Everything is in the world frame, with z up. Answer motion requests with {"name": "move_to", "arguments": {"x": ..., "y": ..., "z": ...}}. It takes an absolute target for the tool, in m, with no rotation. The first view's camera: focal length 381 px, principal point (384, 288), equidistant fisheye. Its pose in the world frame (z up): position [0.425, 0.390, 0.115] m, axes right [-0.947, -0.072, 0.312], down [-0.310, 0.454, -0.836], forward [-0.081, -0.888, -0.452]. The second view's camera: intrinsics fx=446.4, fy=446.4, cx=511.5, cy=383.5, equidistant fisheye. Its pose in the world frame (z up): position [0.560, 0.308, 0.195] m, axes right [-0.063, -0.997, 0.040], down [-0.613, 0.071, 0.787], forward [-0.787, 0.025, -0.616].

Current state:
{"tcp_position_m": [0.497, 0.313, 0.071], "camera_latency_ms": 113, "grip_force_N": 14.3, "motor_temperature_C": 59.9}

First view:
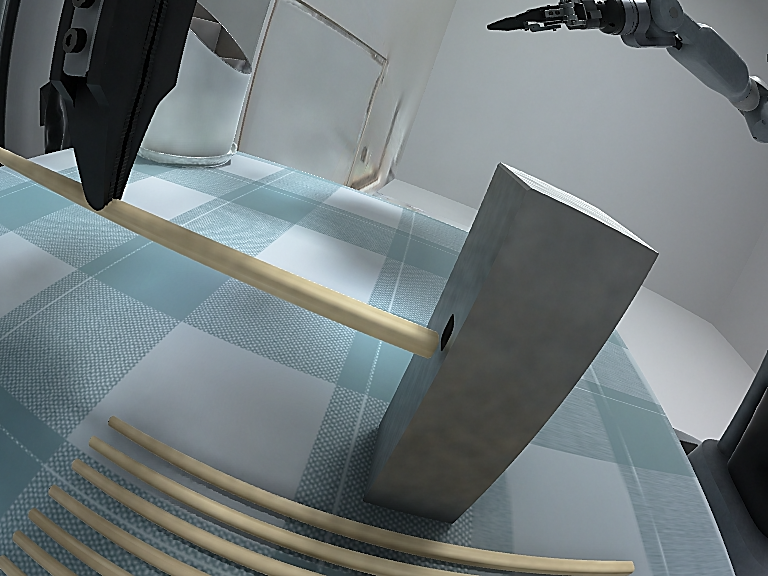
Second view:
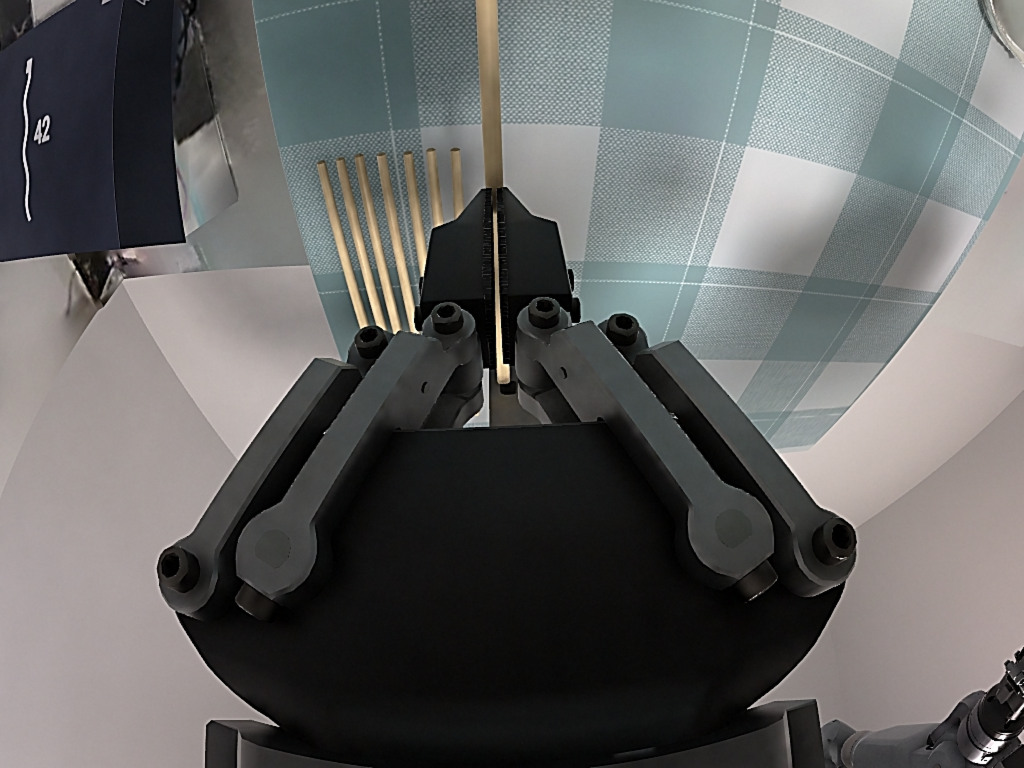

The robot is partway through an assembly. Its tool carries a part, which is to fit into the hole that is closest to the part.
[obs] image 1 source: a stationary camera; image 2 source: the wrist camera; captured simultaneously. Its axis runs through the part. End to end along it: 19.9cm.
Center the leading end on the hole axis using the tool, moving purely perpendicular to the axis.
{"name": "move_to", "arguments": {"x": 0.497, "y": 0.311, "z": 0.074}}
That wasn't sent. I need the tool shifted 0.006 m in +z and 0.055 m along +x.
{"name": "move_to", "arguments": {"x": 0.552, "y": 0.313, "z": 0.077}}
